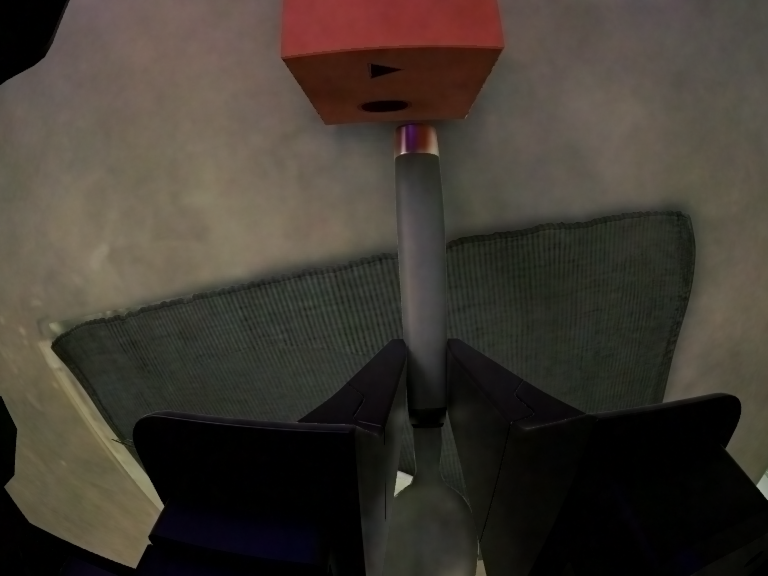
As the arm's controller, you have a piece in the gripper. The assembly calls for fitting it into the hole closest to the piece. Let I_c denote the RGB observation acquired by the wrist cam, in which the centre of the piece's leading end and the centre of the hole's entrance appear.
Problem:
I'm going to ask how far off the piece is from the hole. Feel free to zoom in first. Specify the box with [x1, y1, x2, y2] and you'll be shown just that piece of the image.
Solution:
[300, 20, 530, 250]
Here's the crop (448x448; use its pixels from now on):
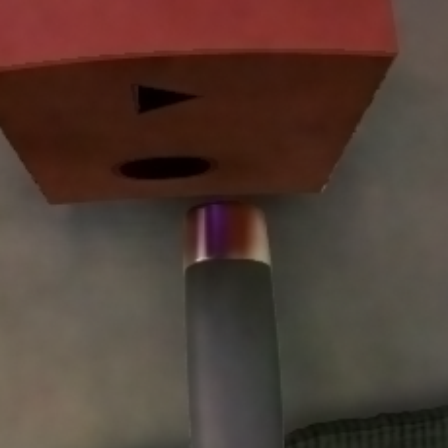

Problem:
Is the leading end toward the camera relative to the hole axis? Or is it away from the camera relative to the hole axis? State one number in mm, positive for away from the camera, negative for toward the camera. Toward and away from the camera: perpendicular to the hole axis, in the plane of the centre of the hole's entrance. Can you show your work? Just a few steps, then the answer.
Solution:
Leading end at (223, 214), hole at (165, 168)
Gap along the axis ≈ 9.4 mm
Pushed straight in, it lands at (220, 165)
Its miss has a component of 0.8 px toward the camera
Scale that way ≈ 1.84 px/mm
Offset = 0.8 / 1.84 = 0.4 mm
So: -0.4

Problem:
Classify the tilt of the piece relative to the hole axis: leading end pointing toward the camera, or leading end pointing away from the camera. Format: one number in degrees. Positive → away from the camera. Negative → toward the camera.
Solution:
19

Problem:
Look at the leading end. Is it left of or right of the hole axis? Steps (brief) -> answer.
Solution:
Leading end at (223, 214), hole at (165, 168)
Gap along the axis ≈ 9.4 mm
Pushed straight in, it lands at (220, 165)
Its miss has a component of 55.9 px right
Scale that way ≈ 5.62 px/mm
Offset = 55.9 / 5.62 = 9.9 mm
So: right
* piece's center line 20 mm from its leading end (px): (230, 312)
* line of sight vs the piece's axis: 55 degrees
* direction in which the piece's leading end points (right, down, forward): [-0.02, -0.98, 0.21]
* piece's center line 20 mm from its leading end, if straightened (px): (229, 324)
